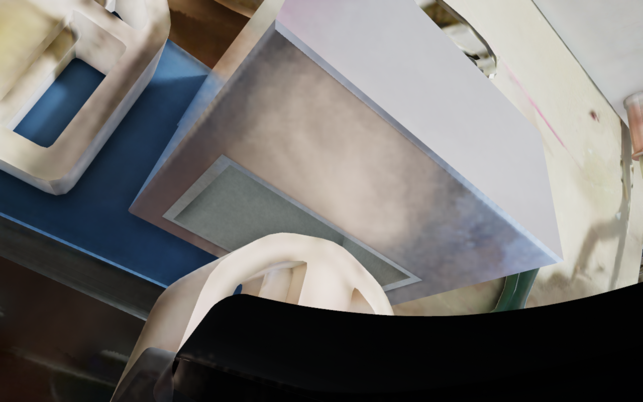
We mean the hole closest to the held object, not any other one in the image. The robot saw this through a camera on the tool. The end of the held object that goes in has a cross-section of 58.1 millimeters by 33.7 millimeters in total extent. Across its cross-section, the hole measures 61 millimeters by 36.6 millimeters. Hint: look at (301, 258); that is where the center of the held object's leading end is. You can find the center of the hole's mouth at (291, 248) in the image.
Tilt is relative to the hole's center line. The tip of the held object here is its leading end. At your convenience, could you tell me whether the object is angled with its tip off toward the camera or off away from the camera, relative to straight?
Toward
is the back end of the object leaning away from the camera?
yes
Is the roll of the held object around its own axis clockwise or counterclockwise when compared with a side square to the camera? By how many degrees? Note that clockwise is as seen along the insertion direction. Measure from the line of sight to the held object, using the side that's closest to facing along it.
29 deg clockwise
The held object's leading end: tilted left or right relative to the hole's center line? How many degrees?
0 deg
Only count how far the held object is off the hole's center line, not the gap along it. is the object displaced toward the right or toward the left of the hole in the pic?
toward the right
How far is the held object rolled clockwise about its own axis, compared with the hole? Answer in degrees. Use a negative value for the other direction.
0
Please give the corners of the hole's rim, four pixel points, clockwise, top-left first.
(173, 219), (229, 164), (410, 277), (331, 302)
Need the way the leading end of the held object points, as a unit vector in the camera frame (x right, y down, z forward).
[0.22, -0.83, 0.52]
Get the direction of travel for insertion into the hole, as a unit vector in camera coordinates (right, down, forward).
[0.20, -0.78, 0.59]
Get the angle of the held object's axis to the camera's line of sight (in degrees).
67
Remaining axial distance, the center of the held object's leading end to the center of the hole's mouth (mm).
2.4 mm
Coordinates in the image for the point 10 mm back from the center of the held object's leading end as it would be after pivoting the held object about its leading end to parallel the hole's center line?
(292, 289)
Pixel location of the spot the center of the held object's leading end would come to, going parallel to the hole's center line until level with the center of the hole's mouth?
(303, 251)
